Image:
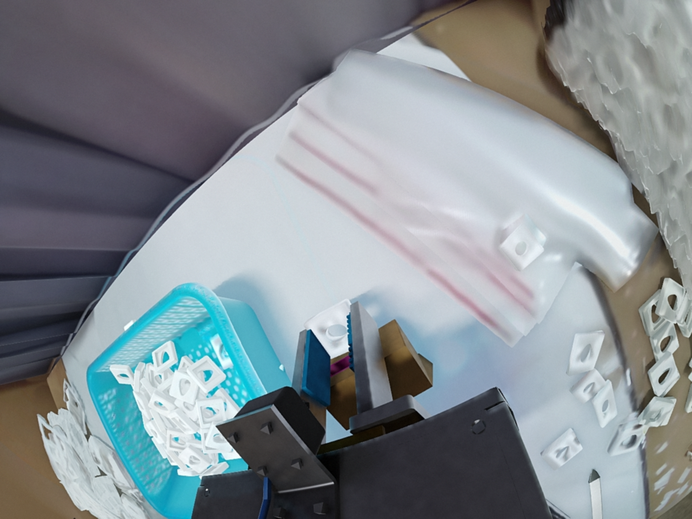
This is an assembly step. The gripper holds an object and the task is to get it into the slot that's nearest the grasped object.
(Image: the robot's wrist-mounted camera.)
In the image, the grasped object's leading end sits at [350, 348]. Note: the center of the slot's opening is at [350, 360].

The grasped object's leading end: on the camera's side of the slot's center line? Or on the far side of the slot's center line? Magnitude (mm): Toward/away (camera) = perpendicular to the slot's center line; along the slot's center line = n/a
Far side, 0.5 mm
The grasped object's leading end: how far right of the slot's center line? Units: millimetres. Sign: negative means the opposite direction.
4.3
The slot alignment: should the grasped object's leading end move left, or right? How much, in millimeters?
Left, 4.3 mm
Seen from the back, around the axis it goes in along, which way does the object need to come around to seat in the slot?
Counterclockwise
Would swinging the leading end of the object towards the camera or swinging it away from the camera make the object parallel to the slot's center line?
Away
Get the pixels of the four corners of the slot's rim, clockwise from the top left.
[326, 368], [374, 341], [376, 350], [325, 378]
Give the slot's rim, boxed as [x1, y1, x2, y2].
[325, 341, 376, 378]
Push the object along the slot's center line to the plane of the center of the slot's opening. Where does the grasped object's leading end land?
[355, 356]
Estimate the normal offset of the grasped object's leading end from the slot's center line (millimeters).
4.4 mm
